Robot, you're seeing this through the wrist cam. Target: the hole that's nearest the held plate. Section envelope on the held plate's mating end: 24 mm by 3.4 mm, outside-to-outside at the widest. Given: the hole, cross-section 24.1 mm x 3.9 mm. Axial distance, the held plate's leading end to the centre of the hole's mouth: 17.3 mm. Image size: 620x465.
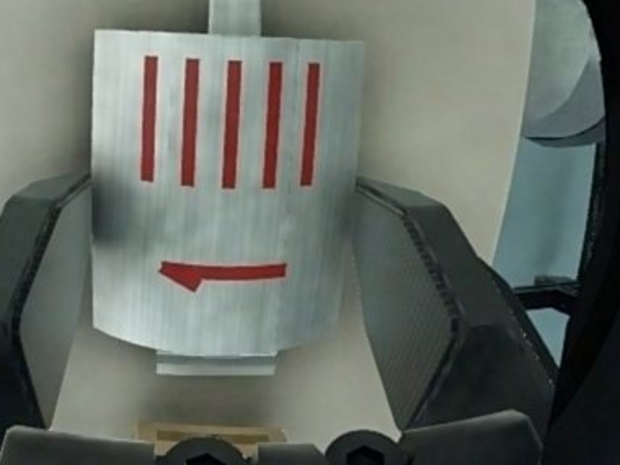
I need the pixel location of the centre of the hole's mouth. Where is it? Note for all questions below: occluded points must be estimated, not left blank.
[213, 438]
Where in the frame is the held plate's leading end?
[215, 371]
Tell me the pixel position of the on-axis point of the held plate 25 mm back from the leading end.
[221, 265]
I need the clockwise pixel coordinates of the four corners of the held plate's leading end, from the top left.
[157, 365], [271, 366], [274, 375], [156, 374]
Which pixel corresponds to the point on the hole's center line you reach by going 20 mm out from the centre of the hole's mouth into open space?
[228, 362]
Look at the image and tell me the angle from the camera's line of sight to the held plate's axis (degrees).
55
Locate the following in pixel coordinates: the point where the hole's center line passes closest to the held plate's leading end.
[226, 373]
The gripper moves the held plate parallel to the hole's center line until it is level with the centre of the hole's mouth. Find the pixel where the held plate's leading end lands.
[203, 436]
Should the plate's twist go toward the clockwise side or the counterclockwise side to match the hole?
counterclockwise
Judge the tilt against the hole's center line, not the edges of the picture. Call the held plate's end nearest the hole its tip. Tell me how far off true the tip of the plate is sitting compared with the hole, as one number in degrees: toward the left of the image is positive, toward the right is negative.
-5°
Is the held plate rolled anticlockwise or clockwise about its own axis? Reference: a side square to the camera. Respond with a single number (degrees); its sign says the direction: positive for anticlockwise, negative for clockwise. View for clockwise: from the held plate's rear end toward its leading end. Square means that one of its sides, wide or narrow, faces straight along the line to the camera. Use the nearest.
5
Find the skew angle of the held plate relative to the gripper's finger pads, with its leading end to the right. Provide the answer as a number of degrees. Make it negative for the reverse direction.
0
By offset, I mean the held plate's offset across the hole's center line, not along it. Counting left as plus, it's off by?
2 mm
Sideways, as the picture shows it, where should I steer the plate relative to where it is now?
Further right
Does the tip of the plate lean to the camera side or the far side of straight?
It leans to the far side, by 8°.
